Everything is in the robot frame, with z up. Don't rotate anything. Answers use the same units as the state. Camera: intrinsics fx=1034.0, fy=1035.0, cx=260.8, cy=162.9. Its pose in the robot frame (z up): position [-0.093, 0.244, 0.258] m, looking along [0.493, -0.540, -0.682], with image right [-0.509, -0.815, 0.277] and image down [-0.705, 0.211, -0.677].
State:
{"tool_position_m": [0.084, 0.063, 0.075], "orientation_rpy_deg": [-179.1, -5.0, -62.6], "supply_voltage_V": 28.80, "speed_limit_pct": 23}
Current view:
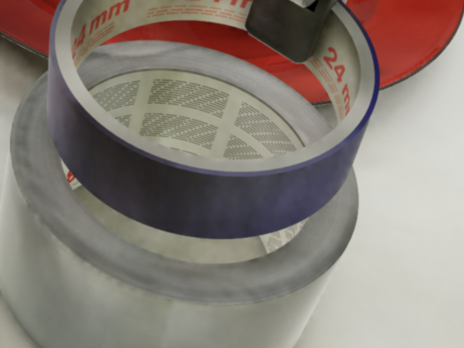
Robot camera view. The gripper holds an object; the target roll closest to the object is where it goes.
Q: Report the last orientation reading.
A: [-179.1, -5.0, -62.6]

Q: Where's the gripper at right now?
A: [0.084, 0.063, 0.075]
